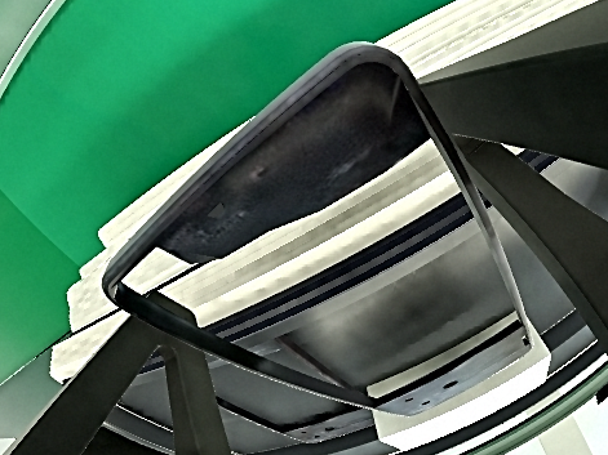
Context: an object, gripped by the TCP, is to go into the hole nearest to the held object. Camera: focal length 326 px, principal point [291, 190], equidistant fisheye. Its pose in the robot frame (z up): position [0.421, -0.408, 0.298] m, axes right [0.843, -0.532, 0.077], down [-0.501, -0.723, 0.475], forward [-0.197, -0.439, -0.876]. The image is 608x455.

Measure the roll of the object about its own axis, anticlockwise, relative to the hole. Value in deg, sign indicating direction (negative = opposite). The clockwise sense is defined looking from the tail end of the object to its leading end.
-1
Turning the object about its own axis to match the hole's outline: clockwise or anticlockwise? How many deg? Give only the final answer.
1° anticlockwise
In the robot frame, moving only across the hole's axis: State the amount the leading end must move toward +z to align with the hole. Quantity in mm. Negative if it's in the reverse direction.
-8.1
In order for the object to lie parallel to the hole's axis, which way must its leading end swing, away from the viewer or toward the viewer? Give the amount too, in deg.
4° toward
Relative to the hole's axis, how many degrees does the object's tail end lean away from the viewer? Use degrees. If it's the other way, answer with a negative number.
-4
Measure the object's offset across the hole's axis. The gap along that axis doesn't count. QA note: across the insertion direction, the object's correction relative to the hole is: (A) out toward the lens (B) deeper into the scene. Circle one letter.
B
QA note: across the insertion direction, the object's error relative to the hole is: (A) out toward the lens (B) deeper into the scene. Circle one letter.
A
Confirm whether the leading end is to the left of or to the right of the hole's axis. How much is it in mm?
3.1 mm right
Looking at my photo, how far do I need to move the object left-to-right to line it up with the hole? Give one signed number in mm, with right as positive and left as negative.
-3.1 mm
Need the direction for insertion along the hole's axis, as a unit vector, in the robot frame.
[0.00, -1.00, 0.00]
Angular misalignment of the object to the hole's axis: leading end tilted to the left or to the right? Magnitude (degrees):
9° right
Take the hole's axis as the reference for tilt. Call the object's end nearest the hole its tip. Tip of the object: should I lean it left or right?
Left.
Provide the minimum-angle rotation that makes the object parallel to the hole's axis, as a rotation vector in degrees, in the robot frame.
[-4, 0, -9]
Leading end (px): [470, 382]
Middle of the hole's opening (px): [465, 384]
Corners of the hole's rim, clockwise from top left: [404, 406], [519, 347], [524, 356], [407, 416]
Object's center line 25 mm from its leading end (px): [458, 375]
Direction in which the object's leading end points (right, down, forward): [0.65, 0.60, 0.46]
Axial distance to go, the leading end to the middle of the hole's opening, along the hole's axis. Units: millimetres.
Hard to tell from this far: probably 9 to 32 mm. A closer look would help.
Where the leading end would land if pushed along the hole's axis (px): [474, 393]
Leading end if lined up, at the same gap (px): [460, 373]
